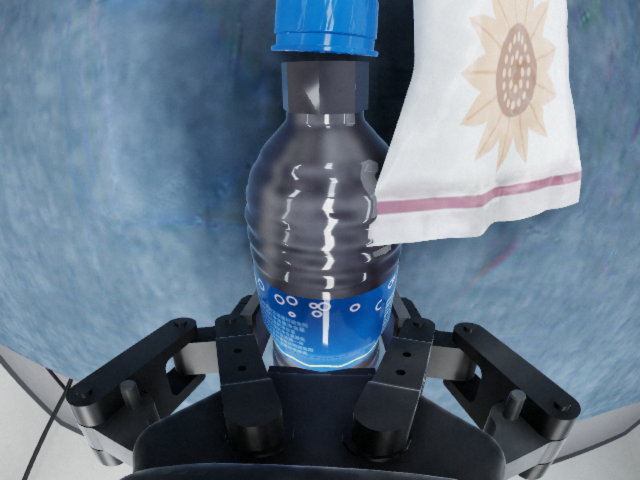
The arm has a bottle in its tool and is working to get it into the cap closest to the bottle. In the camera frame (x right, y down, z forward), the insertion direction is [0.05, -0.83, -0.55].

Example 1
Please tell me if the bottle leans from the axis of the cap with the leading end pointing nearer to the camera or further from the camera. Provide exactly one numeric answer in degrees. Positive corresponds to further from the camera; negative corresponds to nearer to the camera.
1
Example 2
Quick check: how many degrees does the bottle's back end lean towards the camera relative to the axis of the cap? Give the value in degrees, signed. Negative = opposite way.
1
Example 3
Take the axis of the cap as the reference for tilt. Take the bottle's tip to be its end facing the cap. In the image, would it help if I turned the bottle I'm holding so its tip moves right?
Yes
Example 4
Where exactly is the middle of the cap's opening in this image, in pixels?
(324, 51)
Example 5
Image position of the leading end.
(324, 61)
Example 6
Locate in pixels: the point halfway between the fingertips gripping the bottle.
(326, 308)
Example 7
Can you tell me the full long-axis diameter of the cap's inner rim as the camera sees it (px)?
82
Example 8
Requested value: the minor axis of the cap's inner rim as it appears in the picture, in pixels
2
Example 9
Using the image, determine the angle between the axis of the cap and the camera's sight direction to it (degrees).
89
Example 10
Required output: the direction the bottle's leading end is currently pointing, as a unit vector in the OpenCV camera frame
[-0.01, -0.85, -0.53]
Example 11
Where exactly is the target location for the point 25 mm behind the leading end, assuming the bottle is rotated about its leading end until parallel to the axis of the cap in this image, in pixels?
(319, 139)
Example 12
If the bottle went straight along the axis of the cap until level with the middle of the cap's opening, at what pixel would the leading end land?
(325, 51)
